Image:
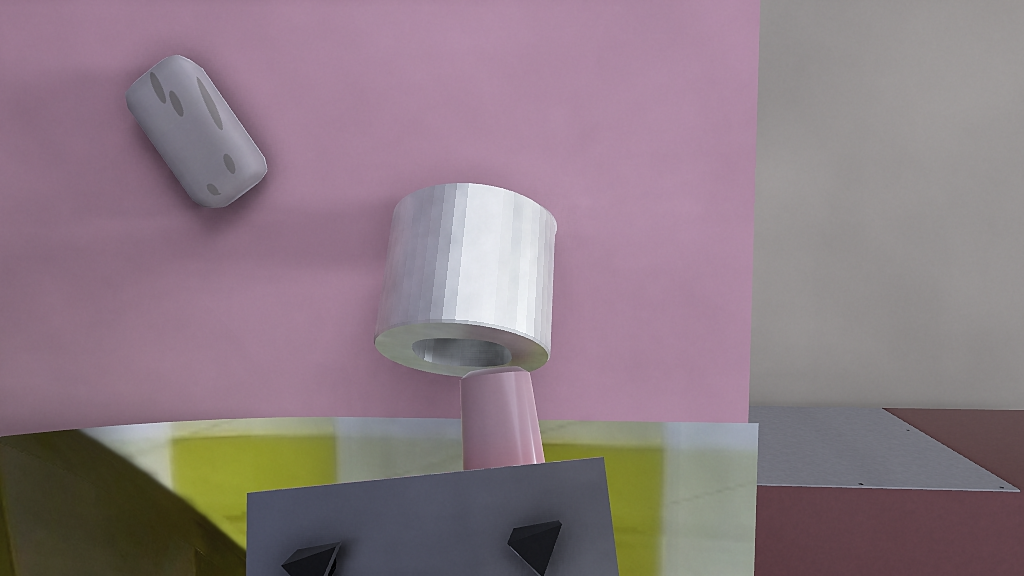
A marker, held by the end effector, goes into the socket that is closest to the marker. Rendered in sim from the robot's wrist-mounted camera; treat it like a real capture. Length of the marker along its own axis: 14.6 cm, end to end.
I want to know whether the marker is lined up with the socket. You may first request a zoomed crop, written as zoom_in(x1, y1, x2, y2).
zoom_in(340, 250, 650, 560)
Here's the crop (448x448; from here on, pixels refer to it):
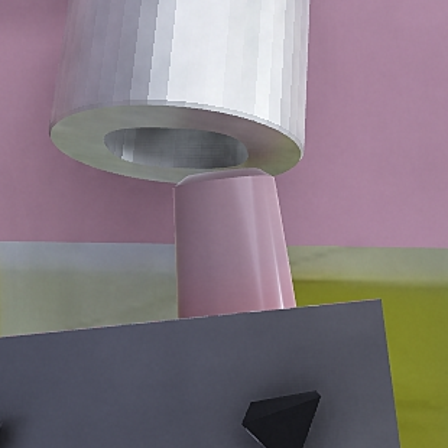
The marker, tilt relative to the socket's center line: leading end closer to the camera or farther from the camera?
Closer
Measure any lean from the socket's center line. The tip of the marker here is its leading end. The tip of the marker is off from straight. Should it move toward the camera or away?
away
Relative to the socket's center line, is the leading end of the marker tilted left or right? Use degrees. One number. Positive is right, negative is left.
-10.4
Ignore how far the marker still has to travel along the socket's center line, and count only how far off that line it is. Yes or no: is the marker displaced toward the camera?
No
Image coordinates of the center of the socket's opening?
[176, 149]
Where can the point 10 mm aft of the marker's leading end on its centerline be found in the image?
[229, 238]
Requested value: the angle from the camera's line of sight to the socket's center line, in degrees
72.4
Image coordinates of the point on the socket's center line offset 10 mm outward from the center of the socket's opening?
[170, 211]
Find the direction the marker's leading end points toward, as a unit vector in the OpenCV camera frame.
[-0.11, -0.96, 0.24]
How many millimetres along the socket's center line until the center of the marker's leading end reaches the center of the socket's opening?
2.8 mm
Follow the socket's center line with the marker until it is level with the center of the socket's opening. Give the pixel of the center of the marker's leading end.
[224, 157]
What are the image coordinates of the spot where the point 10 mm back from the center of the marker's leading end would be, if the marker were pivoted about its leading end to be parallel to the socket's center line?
[218, 237]
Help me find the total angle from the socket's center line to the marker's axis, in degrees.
13.8
